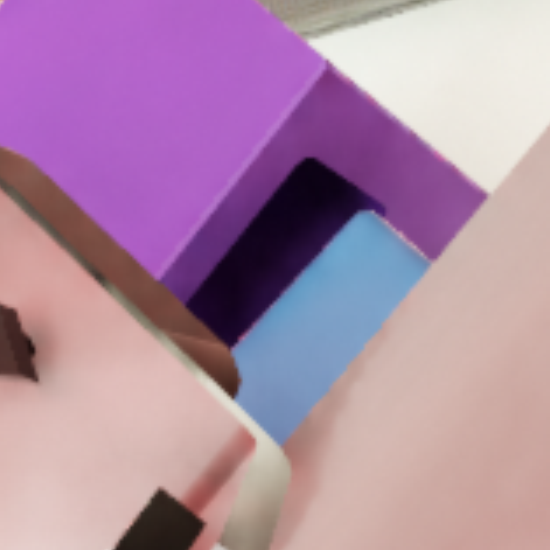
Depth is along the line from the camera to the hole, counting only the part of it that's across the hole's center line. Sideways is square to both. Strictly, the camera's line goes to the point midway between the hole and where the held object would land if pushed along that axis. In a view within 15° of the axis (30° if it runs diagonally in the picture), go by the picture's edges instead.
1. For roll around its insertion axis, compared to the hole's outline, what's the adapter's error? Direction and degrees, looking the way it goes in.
Clockwise 7.5°

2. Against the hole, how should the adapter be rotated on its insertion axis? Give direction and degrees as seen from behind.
Anticlockwise 7.5°

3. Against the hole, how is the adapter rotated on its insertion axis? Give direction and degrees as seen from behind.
Clockwise 7.5°
